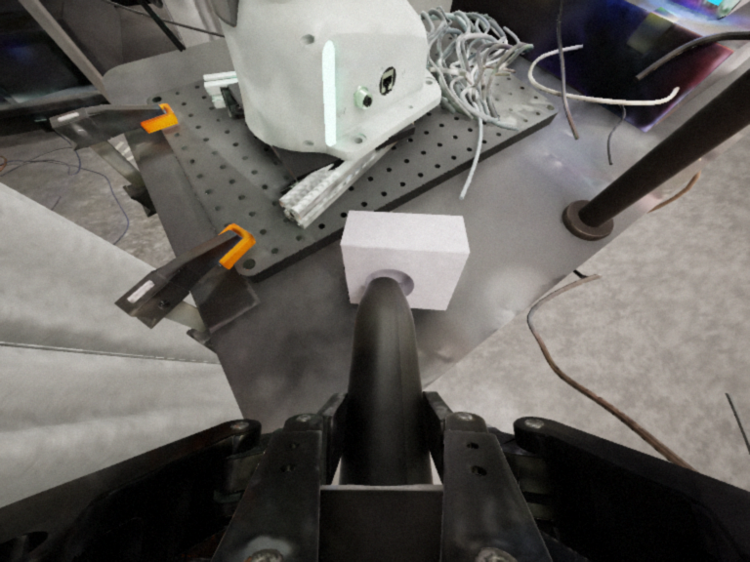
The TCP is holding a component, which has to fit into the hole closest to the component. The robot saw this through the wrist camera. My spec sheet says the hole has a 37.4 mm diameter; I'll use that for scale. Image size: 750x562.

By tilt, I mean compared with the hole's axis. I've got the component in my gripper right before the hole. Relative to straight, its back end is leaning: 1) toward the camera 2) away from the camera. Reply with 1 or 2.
1

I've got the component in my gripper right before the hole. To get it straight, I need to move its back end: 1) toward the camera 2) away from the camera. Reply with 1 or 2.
2

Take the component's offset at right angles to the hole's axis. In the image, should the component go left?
No

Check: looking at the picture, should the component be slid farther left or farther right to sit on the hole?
Farther right

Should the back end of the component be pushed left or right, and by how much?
Left, 4°
